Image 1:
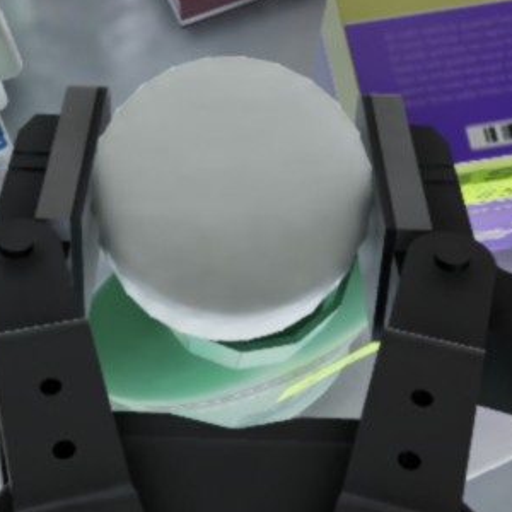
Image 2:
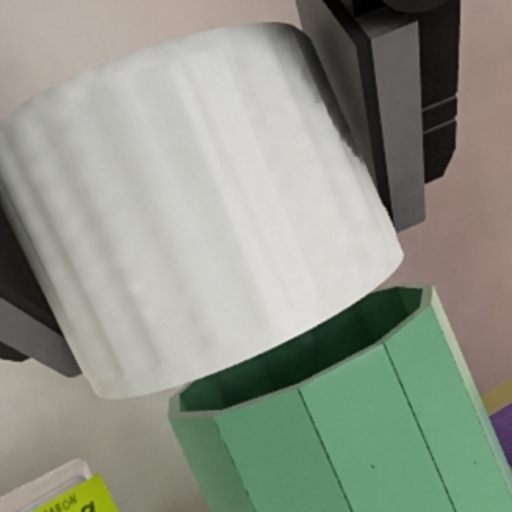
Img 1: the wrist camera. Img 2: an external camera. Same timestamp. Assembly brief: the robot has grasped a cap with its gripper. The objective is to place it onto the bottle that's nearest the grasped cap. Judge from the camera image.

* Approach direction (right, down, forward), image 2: [0.39, 0.92, 0.06]
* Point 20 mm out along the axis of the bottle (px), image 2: (240, 201)
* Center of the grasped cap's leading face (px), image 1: (227, 219)
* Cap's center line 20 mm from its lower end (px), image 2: (193, 176)
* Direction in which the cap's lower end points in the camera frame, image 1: [-0.01, 0.29, 0.96]
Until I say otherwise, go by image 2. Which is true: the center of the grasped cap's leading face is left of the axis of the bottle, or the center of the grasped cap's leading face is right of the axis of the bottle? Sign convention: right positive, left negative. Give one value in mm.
-4.2
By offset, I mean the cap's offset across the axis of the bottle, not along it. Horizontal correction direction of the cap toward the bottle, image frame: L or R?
R
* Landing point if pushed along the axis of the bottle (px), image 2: (271, 349)
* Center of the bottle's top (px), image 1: (250, 244)
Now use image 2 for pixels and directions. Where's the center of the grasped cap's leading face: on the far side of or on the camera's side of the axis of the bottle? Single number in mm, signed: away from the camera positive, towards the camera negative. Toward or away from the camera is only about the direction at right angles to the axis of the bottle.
3.5
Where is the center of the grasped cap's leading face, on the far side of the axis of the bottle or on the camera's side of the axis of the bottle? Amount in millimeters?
3.5 mm to the far side
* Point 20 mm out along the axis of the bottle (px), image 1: (257, 220)
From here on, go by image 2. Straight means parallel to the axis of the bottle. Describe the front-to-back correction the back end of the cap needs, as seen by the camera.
Leaning away from the camera
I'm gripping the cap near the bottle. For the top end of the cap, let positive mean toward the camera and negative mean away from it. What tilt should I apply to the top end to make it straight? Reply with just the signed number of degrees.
-4
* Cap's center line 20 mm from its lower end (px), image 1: (231, 201)
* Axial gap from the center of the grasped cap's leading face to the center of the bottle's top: 5.5 mm
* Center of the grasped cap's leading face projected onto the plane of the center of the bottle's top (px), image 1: (226, 226)
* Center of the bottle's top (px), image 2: (302, 341)
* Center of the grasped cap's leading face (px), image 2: (255, 312)
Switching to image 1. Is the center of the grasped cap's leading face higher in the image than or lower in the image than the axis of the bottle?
Higher
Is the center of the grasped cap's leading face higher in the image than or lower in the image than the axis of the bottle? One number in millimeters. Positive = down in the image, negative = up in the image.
-3.3
